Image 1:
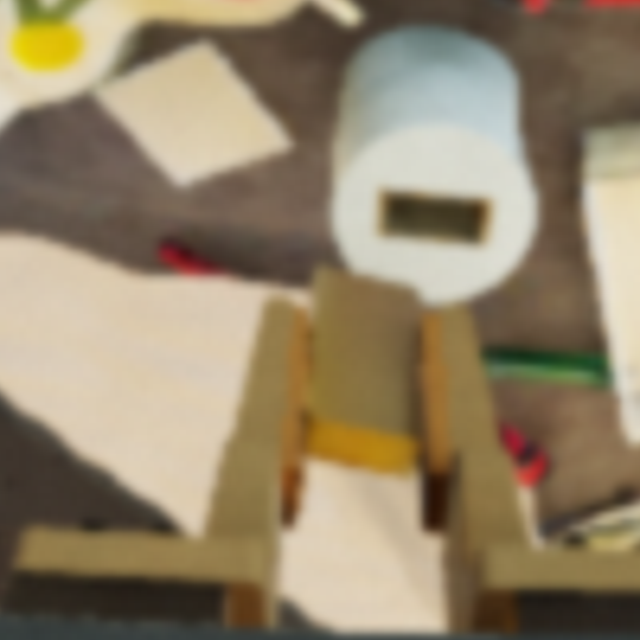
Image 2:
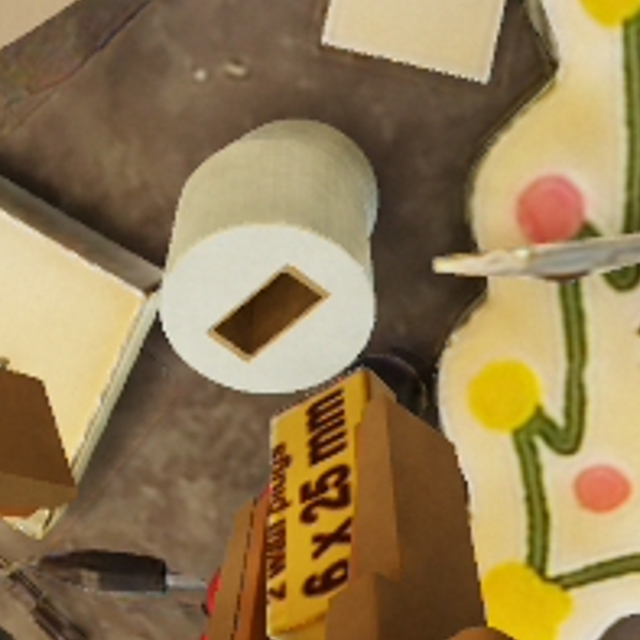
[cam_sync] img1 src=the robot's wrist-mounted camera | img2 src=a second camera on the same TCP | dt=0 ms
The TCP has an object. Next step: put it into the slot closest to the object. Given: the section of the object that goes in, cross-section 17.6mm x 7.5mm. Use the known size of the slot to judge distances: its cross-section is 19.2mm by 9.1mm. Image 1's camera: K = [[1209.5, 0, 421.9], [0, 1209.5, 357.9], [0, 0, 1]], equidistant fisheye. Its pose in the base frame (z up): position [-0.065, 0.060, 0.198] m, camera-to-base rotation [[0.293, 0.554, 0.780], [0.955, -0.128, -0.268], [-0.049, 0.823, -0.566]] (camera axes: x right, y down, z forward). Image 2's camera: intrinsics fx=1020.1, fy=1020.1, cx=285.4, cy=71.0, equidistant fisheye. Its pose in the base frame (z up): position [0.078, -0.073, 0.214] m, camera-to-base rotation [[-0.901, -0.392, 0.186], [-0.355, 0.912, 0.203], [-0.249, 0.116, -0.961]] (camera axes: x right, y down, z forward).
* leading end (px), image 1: [363, 293]
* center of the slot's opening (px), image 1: [434, 218]
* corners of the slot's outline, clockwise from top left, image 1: [386, 192], [488, 201], [480, 243], [381, 234]
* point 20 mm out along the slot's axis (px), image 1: [439, 272]
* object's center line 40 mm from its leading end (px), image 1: [365, 447]
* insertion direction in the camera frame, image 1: [-0.04, -0.57, 0.82]
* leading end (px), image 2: [332, 401]
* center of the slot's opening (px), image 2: [266, 314]
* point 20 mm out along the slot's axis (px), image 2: [262, 387]
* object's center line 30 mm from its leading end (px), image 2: [335, 557]
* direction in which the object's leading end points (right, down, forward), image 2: [0.02, -0.40, 0.91]
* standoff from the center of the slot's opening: 32.7 mm
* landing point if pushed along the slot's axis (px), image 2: [328, 276]
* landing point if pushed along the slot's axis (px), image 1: [364, 201]
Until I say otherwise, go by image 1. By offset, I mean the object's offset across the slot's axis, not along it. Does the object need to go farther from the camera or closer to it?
Farther from the camera, by 4.2 mm.
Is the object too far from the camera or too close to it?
Too close to the camera, by 4.2 mm.
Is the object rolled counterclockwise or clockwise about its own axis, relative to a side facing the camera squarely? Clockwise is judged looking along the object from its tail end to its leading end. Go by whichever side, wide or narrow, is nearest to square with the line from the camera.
clockwise
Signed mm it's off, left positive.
13.0 mm
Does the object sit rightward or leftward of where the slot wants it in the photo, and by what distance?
Leftward, 13.0 mm
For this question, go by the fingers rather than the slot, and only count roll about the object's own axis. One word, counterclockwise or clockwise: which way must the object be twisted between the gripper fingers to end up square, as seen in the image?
counterclockwise
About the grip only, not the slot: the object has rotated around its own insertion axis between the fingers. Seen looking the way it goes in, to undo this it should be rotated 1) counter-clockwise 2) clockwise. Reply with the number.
1
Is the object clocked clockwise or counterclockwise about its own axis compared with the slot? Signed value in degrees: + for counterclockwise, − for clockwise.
-9
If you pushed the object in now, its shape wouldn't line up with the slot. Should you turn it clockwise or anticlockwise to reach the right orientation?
Turn it anticlockwise.
